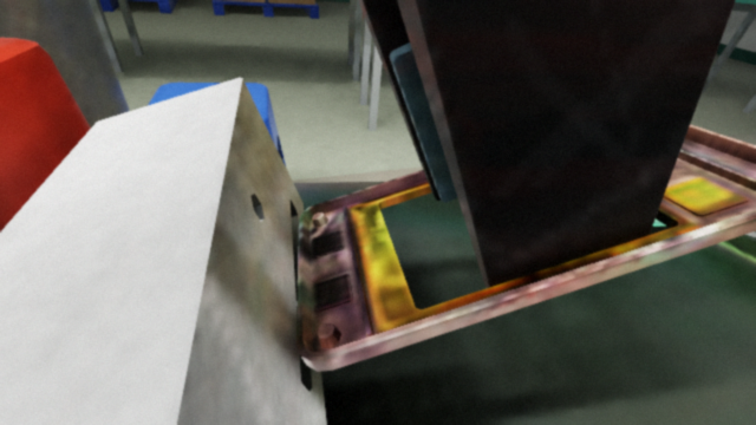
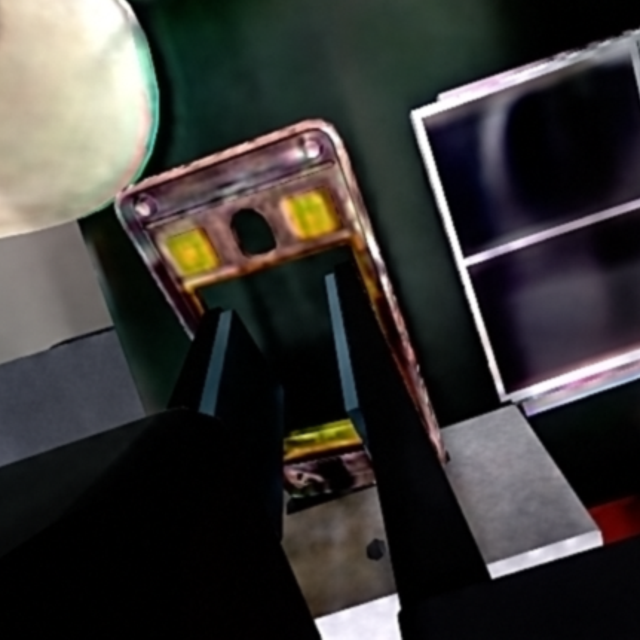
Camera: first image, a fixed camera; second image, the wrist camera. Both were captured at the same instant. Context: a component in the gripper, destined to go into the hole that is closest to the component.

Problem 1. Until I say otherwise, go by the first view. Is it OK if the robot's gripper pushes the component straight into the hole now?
Not yet. Turn the component 9° anticlockwise, as seen from its back end. Then slide it straight in.
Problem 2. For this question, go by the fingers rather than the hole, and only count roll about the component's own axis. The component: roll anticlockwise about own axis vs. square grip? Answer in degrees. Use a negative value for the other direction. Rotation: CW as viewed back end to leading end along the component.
-9
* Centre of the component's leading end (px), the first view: (301, 274)
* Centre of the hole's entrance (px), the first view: (298, 274)
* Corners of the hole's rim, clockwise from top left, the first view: (289, 197), (297, 212), (313, 395), (301, 382)
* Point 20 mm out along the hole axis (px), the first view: (386, 246)
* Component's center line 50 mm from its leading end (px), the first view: (518, 204)
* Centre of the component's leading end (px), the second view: (366, 479)
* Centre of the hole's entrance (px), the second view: (366, 480)
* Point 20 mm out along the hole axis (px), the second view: (342, 431)
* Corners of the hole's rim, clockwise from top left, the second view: (287, 498), (445, 445), (451, 460), (285, 515)
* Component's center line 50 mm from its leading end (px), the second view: (301, 340)
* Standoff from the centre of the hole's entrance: 0.5 mm
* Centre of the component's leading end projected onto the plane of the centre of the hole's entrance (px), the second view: (366, 480)
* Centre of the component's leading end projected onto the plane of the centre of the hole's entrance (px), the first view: (299, 275)
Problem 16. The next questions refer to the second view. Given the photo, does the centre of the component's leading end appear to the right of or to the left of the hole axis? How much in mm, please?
Right, 0.2 mm
